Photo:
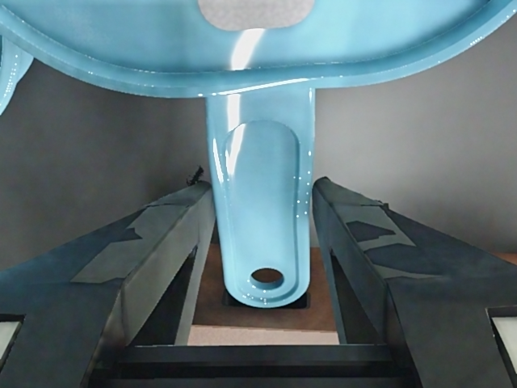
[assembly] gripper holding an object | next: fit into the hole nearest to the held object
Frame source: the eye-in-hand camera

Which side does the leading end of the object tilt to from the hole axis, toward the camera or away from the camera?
Away

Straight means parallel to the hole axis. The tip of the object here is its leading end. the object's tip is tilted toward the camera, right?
no

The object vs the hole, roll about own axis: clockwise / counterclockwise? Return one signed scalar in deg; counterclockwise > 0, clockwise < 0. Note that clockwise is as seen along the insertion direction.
4

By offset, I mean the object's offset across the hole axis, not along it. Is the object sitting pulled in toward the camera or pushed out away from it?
Pulled in toward the camera, 4 mm.

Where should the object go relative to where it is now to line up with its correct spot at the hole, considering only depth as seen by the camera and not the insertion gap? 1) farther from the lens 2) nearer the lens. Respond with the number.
1

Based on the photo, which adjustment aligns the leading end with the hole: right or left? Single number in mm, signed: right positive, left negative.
0

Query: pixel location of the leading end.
(266, 300)

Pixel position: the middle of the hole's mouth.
(266, 299)

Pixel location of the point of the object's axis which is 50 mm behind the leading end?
(265, 192)

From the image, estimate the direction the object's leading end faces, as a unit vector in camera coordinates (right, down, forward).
[0.02, 0.72, 0.70]

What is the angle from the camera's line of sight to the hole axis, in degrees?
44°

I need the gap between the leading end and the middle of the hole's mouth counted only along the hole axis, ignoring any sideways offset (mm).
4 mm

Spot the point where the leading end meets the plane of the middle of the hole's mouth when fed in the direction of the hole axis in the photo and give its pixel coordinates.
(266, 307)
